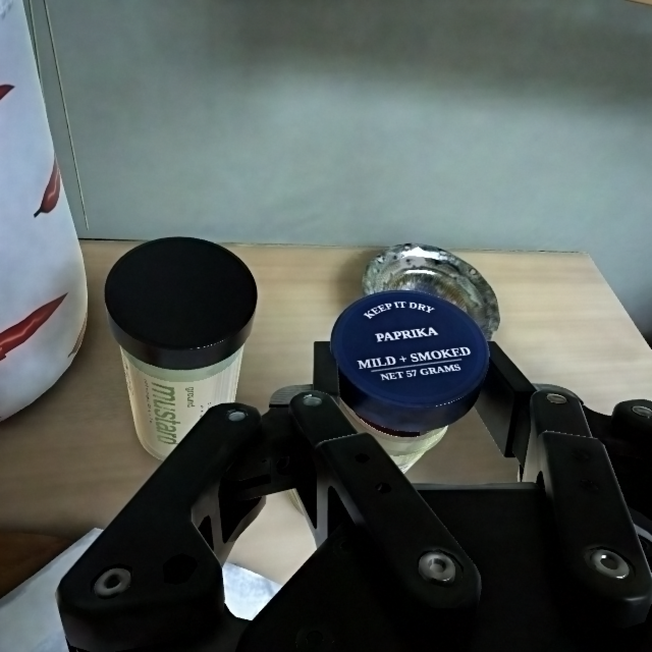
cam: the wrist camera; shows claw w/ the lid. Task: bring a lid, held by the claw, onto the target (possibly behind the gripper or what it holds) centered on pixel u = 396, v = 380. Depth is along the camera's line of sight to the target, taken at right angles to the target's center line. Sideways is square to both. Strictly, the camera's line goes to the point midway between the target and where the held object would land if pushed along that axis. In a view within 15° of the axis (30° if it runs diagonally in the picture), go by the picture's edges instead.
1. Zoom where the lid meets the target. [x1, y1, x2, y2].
[270, 320, 510, 560]
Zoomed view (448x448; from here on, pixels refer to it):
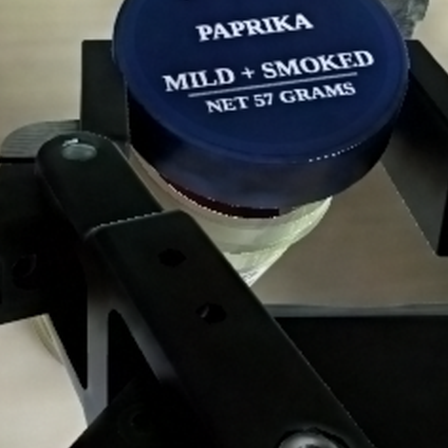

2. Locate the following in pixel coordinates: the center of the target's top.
(235, 112)

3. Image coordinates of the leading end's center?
(250, 87)

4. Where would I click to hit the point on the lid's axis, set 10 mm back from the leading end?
(257, 50)

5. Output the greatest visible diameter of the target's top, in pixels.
248

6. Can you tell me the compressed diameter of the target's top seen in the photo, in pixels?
195

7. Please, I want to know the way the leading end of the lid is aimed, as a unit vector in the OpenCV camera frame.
[-0.01, 0.69, 0.72]

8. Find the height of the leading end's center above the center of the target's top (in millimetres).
7.7

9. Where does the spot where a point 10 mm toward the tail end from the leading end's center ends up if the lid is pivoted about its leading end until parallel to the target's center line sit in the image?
(270, 57)

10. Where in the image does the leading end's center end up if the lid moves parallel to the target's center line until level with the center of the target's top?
(235, 108)

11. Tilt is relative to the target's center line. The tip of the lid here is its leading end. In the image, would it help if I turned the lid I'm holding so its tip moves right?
No

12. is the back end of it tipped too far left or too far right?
left

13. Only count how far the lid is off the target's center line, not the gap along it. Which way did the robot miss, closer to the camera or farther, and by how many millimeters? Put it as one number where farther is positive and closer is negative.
+0.9 mm

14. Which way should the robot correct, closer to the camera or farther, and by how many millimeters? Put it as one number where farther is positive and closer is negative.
-0.9 mm

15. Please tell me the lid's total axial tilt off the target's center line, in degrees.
14
